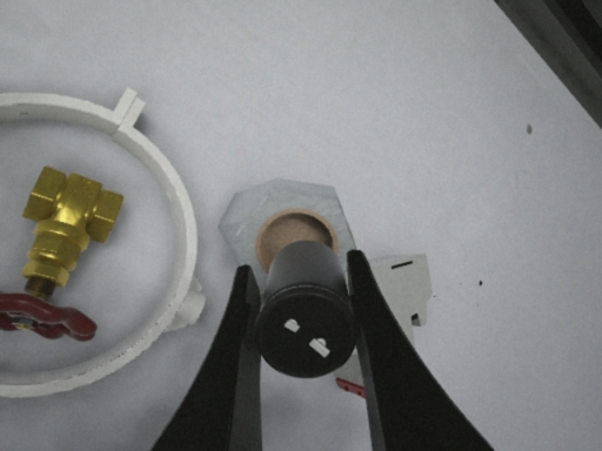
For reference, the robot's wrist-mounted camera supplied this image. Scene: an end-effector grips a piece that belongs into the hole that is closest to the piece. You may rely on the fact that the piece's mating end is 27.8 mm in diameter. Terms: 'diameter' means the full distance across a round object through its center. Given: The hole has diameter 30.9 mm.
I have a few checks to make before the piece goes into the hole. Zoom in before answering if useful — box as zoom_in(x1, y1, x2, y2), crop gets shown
zoom_in(160, 160, 380, 380)
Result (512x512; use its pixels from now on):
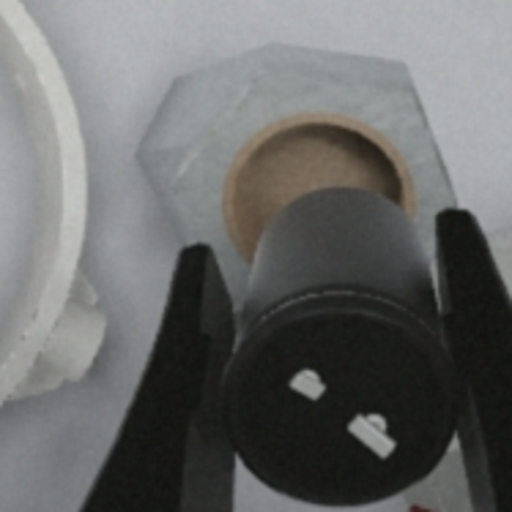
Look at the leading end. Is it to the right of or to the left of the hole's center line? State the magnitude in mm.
4 mm right
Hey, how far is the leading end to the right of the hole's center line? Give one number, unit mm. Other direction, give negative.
4
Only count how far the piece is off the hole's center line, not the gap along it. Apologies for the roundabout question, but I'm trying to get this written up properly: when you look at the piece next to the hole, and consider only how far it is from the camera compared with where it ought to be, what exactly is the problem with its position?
It's too far from the camera
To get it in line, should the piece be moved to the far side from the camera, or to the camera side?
To the camera side, 3 mm.
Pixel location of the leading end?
(341, 264)
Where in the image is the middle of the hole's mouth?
(318, 205)
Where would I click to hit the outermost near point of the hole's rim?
(322, 123)
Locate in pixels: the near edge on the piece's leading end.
(345, 183)
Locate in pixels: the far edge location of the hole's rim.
(315, 283)
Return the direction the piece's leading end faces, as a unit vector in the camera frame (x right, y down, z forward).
[0.02, -0.29, 0.96]
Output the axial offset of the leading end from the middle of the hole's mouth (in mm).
19
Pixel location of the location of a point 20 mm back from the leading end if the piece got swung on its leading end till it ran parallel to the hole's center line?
(340, 321)
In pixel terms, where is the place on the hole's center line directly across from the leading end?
(315, 246)
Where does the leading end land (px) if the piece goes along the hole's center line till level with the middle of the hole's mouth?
(342, 221)
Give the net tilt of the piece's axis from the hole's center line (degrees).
1
